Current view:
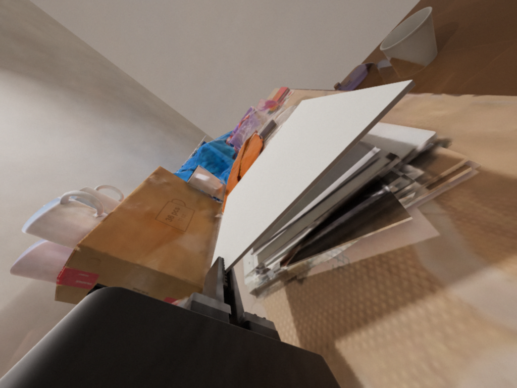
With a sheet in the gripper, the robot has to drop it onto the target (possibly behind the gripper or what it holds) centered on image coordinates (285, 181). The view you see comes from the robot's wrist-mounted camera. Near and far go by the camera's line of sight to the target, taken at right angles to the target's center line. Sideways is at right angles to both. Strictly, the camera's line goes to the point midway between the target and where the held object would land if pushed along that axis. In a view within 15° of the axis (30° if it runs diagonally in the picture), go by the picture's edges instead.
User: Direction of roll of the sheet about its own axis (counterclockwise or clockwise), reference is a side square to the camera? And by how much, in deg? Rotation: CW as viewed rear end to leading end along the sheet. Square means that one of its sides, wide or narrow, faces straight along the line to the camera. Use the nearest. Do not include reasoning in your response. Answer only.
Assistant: Clockwise, 13 deg
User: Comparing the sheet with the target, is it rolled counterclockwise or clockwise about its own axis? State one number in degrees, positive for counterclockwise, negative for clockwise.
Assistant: 1
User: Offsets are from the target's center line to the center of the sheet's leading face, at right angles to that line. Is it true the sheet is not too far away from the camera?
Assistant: Yes
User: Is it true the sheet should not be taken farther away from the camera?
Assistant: No
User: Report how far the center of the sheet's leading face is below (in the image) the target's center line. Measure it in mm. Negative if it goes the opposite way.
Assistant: 7.9
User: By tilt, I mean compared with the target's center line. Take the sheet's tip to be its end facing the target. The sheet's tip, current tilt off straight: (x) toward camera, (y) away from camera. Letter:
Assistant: x
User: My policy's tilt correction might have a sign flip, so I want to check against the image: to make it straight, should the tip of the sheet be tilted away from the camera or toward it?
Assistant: The tip should be tilted away from the camera.
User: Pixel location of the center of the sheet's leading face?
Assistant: [267, 174]
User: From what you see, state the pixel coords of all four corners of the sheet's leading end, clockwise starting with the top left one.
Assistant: [303, 101], [416, 84], [208, 291], [228, 197]
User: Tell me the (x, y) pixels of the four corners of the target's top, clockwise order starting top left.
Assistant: [313, 123], [376, 146], [249, 255], [245, 197]
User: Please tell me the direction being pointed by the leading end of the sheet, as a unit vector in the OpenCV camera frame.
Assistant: [0.79, 0.52, 0.33]
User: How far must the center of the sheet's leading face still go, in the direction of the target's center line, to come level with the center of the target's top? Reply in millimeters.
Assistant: 58.0 mm
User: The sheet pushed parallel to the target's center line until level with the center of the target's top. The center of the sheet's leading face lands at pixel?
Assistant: [296, 196]
